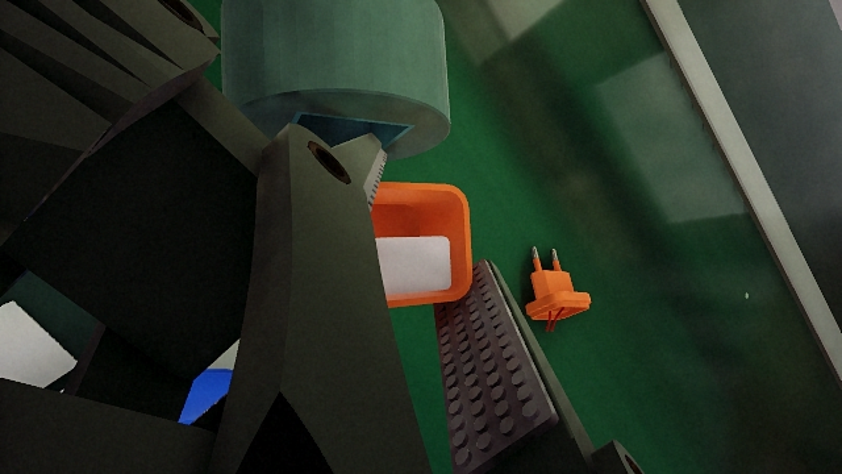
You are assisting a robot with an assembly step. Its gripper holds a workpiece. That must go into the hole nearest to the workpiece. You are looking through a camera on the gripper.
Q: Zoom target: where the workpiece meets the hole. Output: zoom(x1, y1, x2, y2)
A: zoom(240, 30, 640, 430)
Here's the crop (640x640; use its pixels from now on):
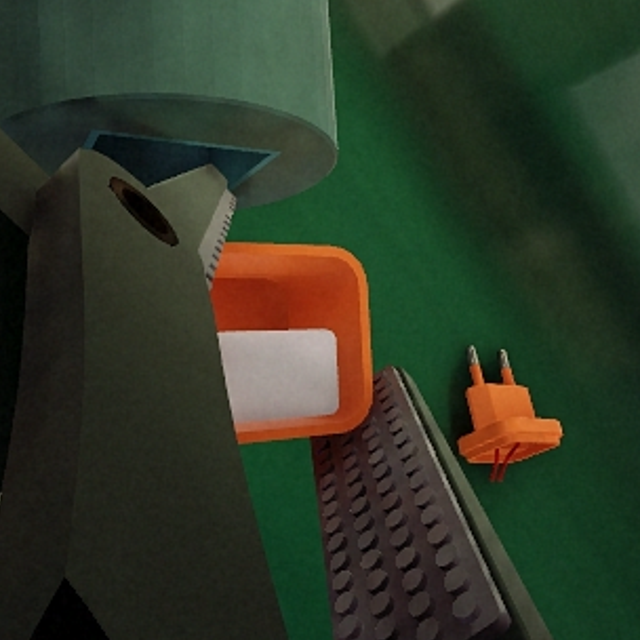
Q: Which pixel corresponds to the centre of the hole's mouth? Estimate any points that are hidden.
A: [165, 171]
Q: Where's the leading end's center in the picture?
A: [247, 259]
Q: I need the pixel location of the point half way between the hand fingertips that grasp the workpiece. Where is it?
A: [273, 320]
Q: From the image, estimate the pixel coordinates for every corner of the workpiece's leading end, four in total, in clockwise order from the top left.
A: [154, 270], [204, 241], [352, 246], [278, 272]
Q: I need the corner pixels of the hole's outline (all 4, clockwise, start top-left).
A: [99, 133], [271, 153], [212, 199], [69, 188]
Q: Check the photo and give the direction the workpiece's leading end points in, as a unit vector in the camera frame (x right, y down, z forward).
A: [-0.05, -1.00, 0.05]
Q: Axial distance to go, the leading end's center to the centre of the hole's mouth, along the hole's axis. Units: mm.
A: 21.9 mm
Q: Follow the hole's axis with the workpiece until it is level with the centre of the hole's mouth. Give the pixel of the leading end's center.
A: [240, 147]
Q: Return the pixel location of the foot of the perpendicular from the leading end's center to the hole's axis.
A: [170, 274]
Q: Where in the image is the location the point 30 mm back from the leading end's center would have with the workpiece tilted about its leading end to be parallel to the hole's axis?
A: [255, 416]
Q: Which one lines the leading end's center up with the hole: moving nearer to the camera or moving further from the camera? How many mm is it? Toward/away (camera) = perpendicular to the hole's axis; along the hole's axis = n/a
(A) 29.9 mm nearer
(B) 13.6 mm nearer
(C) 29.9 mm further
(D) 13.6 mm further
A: D
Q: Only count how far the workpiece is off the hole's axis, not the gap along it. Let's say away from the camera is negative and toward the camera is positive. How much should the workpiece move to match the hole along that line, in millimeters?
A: -13.6 mm
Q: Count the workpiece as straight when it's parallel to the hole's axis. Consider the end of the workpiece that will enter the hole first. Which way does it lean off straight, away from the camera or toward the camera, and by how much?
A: Toward the camera, 2°
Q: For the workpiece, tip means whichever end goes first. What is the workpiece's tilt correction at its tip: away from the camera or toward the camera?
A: The tip needs 2° away from the camera.
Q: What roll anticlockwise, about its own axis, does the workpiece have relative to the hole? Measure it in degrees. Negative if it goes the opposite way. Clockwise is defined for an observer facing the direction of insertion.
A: +2
